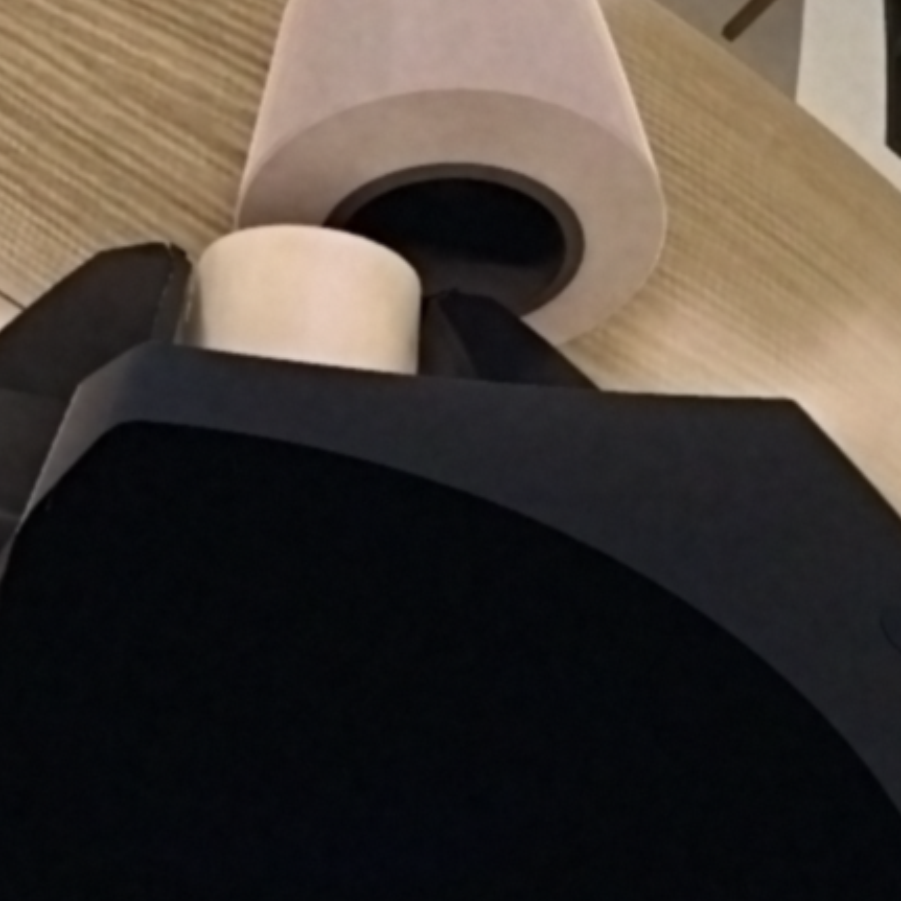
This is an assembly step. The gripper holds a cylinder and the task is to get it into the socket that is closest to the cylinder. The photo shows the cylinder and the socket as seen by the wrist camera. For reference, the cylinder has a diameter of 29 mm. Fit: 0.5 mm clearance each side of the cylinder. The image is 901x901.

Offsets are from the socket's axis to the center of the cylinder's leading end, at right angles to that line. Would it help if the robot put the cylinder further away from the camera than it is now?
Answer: No

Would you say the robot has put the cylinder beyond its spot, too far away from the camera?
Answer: Yes

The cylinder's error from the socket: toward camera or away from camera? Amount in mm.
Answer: Away from camera, 2.2 mm.

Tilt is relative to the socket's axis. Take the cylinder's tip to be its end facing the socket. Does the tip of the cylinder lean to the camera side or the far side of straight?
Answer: It leans to the camera side, by 9°.

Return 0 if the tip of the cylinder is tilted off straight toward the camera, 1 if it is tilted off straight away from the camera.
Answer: 0

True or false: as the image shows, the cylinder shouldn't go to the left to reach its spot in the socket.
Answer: True
